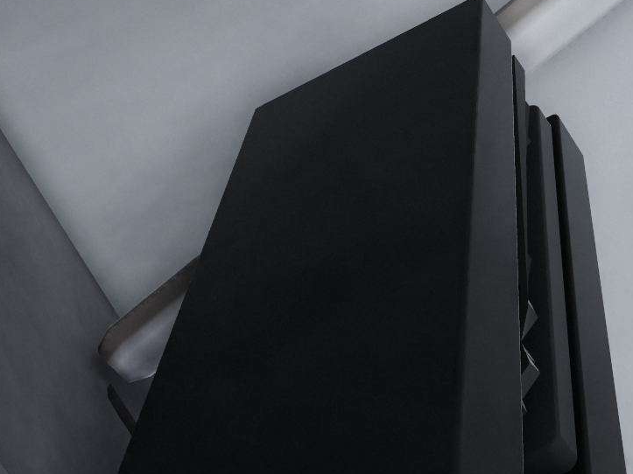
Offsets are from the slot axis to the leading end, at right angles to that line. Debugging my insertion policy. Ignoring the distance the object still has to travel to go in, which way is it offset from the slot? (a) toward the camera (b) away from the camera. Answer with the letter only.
a
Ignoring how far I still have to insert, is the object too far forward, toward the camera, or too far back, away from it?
It's too far forward.
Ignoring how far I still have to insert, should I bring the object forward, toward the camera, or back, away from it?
I should bring it back.
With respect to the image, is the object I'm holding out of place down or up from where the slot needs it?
up
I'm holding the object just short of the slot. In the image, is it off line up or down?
up
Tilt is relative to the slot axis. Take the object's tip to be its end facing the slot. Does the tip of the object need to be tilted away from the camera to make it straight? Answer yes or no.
no
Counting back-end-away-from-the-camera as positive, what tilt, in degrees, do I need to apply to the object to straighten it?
2 degrees
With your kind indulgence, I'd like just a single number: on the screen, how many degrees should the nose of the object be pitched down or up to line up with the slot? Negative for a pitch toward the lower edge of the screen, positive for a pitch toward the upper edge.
+13°
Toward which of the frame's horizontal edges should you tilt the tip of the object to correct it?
Toward the top edge
